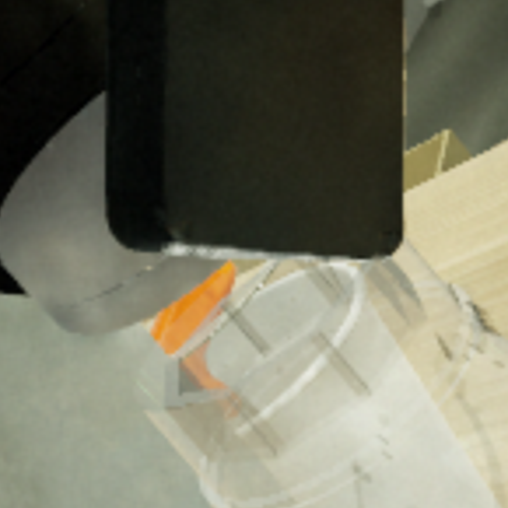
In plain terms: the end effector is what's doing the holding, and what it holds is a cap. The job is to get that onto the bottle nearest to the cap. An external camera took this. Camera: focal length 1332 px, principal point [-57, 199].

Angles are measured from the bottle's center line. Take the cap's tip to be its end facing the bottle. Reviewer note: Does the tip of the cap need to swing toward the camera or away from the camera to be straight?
The tip needs to swing 9° toward the camera.
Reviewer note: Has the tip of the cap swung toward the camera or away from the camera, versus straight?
The tip has swung 9° away from the camera.
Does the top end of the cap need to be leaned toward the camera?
No
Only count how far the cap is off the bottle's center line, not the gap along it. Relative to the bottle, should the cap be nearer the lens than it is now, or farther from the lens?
Nearer
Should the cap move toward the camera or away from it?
toward
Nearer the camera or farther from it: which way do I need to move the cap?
Nearer the camera.
